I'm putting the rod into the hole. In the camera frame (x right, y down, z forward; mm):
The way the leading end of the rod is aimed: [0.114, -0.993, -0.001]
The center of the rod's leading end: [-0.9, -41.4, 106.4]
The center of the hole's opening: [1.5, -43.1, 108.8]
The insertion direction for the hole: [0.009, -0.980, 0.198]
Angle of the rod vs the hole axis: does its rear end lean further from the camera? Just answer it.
yes

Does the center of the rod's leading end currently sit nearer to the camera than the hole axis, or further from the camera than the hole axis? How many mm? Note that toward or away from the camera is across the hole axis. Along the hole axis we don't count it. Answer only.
2.1 mm nearer

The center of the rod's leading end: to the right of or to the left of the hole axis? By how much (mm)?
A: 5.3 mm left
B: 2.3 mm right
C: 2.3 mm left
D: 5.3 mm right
C

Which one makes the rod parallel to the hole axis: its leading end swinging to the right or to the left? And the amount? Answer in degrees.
6° left
